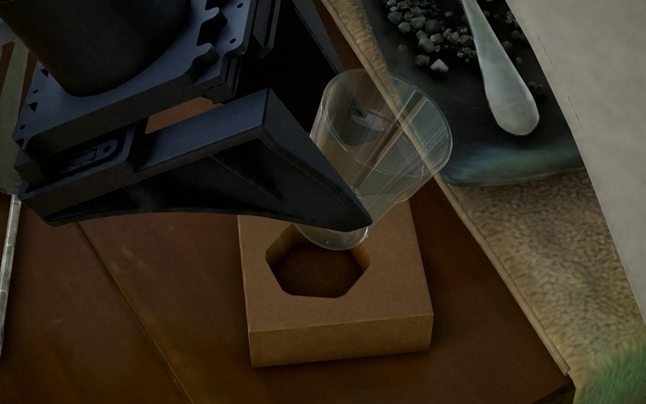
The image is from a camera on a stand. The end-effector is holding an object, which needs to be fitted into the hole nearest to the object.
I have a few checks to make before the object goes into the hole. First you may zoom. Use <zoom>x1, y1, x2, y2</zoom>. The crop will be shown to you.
<zoom>220, 60, 500, 340</zoom>
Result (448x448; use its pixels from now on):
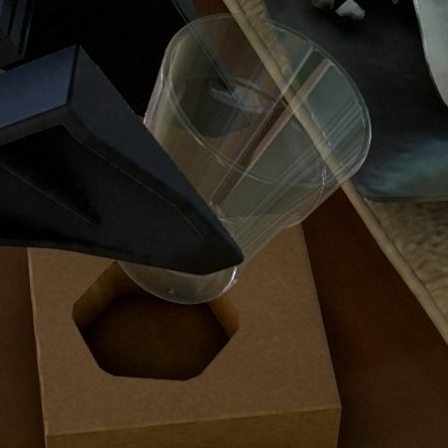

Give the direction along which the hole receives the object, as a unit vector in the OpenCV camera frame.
[0.00, 0.65, 0.76]

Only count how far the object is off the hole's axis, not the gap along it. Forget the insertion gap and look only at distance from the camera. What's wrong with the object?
Too close to the camera.

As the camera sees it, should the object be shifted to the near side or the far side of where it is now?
the far side

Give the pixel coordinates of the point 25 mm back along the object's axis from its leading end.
(209, 191)

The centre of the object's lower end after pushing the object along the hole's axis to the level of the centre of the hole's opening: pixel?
(171, 327)

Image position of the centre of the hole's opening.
(155, 316)

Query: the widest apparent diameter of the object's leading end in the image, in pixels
137

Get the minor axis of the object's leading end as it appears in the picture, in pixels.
99

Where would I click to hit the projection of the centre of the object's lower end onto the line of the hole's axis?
(155, 238)

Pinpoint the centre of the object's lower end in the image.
(171, 249)

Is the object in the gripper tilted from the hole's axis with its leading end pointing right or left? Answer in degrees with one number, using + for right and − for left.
-22

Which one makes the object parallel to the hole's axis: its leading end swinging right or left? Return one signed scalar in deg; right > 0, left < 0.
22

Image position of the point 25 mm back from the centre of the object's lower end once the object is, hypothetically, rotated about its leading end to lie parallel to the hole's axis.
(172, 185)

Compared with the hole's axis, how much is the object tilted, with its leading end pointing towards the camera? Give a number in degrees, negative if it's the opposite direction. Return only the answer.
-1

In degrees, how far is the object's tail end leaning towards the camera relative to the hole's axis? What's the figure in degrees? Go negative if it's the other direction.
1

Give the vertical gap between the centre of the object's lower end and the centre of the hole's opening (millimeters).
32.8

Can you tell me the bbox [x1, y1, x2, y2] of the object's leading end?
[107, 195, 234, 306]

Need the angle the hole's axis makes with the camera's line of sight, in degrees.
38

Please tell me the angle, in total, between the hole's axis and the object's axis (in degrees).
22
